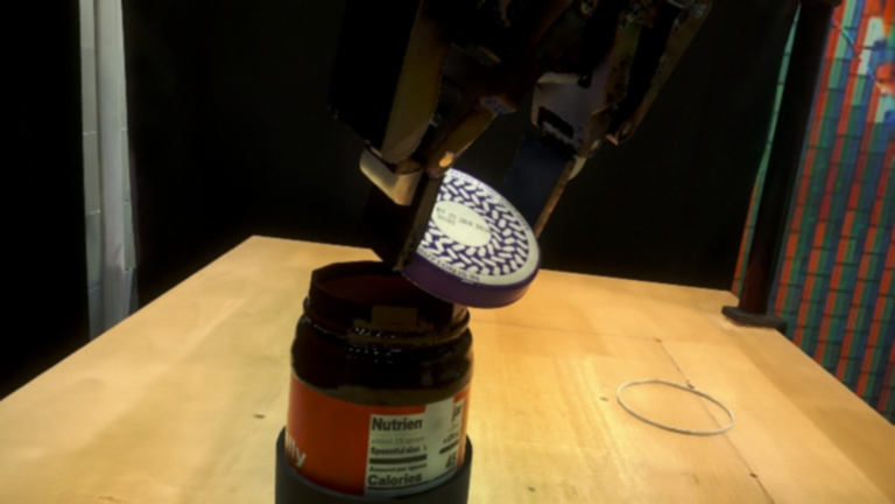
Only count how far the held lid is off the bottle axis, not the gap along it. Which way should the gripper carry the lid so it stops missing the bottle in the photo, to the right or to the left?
It should carry it to the left.
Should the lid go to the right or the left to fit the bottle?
It should go to the left.
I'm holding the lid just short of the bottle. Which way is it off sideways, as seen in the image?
Right.
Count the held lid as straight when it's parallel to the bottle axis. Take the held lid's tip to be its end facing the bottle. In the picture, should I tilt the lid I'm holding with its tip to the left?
No
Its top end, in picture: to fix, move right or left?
left
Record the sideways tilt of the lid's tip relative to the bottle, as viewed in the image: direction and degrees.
Left, 20°
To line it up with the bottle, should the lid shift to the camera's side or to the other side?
the other side
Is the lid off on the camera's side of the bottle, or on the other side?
the camera's side
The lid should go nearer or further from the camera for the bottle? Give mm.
Further, 4 mm.
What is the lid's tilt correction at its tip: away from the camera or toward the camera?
The tip needs 26° toward the camera.
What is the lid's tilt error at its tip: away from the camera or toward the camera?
The tip is off by 26° away from the camera.
